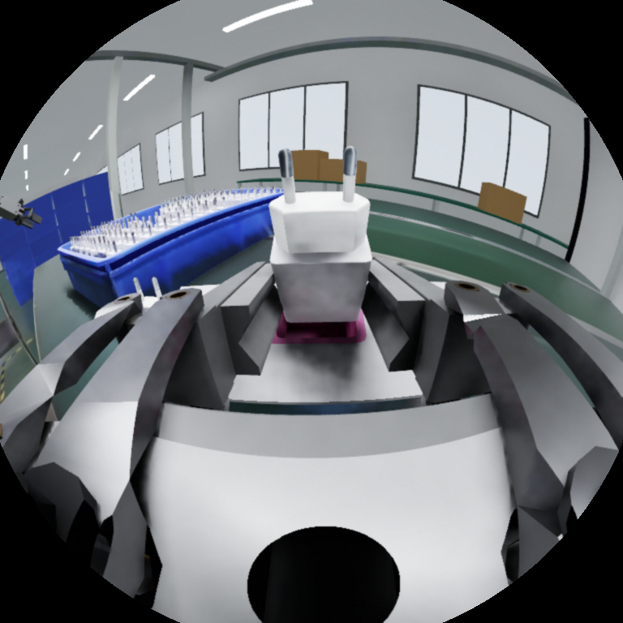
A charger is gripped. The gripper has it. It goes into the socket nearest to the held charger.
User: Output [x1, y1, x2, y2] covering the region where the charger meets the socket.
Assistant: [150, 70, 440, 360]
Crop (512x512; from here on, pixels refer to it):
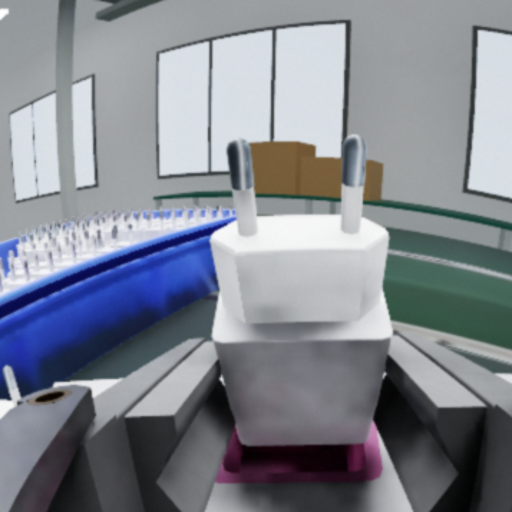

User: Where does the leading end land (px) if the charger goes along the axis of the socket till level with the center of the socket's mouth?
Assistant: (303,423)

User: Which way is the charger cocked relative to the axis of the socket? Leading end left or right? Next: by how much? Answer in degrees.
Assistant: Right, 1.3°

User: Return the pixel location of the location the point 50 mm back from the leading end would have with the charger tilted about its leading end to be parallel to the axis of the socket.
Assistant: (305,265)

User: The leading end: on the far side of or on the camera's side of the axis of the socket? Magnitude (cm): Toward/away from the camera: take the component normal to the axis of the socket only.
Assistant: Far side, 0.26 cm

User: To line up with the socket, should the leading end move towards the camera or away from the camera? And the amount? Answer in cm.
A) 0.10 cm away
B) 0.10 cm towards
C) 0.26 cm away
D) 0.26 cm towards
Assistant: D

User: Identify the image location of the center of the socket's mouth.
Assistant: (293,430)

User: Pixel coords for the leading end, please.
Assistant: (303,410)

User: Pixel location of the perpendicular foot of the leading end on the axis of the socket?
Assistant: (293,417)

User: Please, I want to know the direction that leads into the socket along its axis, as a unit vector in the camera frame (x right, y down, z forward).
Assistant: [0.02, 0.58, 0.81]

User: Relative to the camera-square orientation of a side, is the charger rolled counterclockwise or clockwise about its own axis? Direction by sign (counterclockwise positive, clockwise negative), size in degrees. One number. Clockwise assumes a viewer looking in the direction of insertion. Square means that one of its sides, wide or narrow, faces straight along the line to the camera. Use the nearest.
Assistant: 0.3

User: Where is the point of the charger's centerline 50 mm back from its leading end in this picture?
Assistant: (300,272)

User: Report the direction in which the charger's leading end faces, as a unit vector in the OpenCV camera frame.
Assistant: [0.05, 0.54, 0.84]

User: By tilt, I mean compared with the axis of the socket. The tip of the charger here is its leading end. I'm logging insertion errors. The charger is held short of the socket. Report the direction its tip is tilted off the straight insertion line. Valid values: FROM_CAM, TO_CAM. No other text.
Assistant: FROM_CAM

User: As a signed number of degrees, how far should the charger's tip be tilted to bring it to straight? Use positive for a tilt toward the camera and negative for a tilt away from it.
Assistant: +3.2°
